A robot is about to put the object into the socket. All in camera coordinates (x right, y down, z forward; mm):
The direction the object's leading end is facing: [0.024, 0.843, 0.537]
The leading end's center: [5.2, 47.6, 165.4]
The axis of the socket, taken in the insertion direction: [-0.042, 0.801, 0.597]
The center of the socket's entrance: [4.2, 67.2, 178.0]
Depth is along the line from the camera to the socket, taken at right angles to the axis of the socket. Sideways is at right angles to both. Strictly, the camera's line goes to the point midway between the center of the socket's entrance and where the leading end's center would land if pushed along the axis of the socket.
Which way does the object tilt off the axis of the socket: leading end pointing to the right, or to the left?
right

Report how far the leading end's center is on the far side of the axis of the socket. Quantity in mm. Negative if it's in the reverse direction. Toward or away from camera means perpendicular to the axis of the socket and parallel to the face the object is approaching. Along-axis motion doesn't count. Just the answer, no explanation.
1.7

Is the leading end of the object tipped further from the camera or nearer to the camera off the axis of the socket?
nearer
